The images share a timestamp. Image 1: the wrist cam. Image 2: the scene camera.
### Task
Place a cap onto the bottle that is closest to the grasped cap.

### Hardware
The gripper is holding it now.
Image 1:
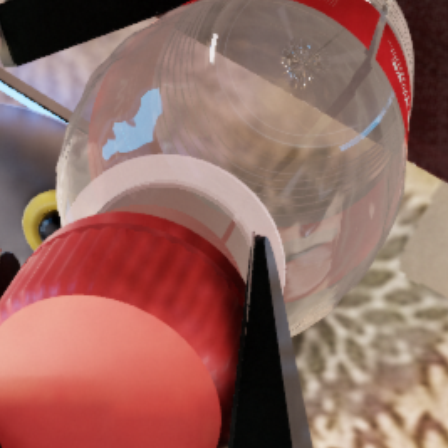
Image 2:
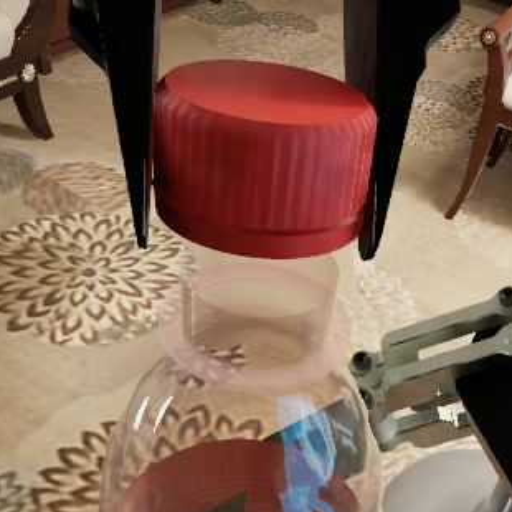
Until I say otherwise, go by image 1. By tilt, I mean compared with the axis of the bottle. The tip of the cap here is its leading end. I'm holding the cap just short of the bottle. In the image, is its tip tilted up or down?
Up

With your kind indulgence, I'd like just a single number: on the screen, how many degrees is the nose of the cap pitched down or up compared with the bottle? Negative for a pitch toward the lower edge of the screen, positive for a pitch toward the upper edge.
+7°

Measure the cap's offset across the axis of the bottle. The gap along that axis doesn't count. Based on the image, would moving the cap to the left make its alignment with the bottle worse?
No

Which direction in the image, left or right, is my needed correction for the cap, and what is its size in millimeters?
Left, 0.8 mm
